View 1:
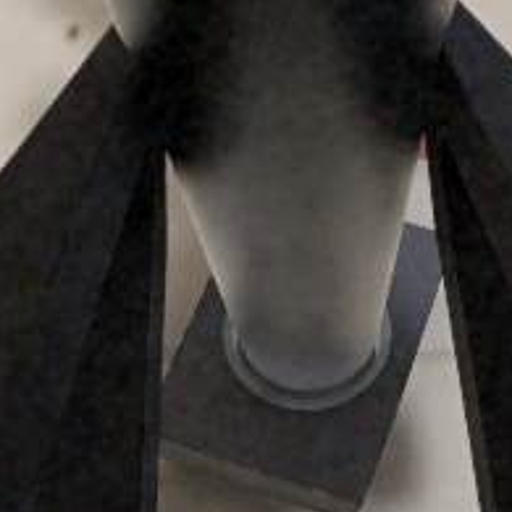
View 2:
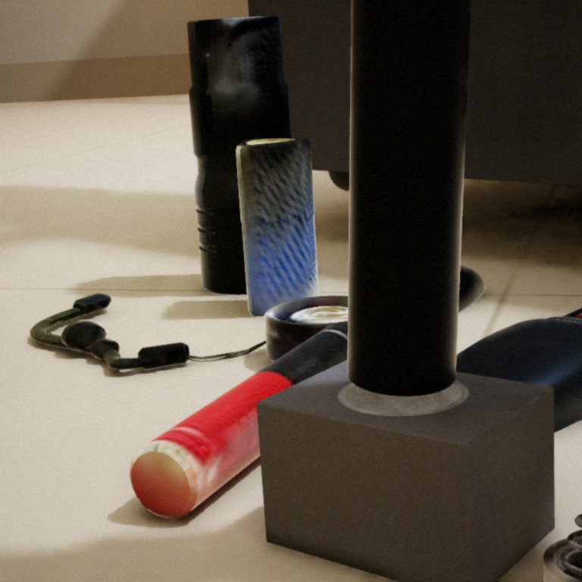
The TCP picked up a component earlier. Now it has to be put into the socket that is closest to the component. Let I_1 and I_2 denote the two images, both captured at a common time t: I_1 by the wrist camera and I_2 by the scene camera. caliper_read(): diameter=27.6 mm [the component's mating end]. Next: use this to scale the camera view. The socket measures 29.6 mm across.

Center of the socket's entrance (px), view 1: (307, 331)
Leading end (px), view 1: (308, 324)
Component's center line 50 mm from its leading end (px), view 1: (303, 261)
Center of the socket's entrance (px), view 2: (402, 393)
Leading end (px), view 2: (401, 376)
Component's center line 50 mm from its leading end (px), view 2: (406, 184)
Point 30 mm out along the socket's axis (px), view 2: (398, 279)
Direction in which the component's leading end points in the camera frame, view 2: [0.00, 0.96, 0.28]
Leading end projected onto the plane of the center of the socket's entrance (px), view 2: (401, 393)
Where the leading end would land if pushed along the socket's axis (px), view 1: (308, 330)
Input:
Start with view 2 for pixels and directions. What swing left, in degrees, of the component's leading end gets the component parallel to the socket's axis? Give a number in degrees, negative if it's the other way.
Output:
-4
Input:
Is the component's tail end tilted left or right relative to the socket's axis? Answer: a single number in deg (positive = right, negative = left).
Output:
4
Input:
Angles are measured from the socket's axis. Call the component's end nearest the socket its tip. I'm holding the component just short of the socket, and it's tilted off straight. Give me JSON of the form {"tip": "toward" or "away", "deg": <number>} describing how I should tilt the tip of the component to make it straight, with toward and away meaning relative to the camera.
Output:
{"tip": "toward", "deg": 3}
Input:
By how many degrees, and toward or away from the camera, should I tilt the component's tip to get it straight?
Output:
3 degrees, toward the camera.
